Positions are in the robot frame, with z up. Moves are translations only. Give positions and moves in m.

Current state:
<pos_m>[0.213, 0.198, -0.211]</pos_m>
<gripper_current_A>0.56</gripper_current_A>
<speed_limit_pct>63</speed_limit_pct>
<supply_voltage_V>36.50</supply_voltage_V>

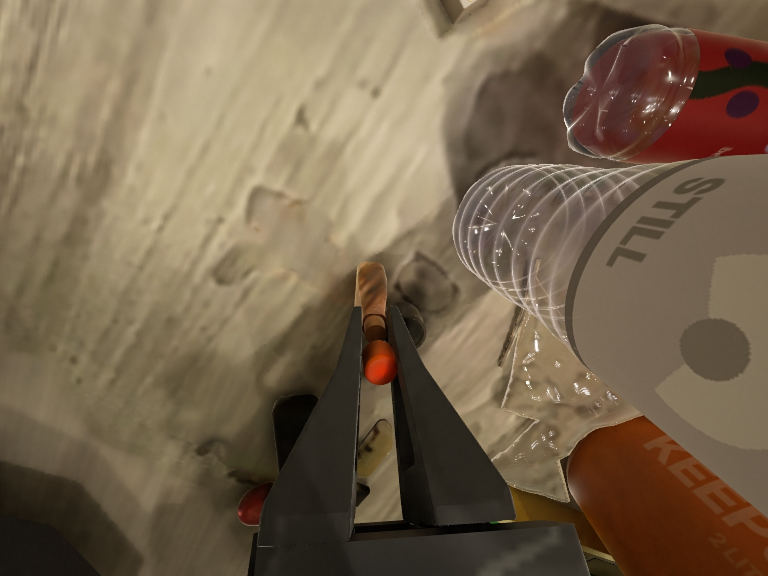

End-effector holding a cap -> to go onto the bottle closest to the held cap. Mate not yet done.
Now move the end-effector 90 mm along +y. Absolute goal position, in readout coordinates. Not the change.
[0.213, 0.288, -0.211]

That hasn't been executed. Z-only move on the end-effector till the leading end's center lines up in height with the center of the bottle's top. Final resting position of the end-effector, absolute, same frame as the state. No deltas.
[0.213, 0.198, -0.223]
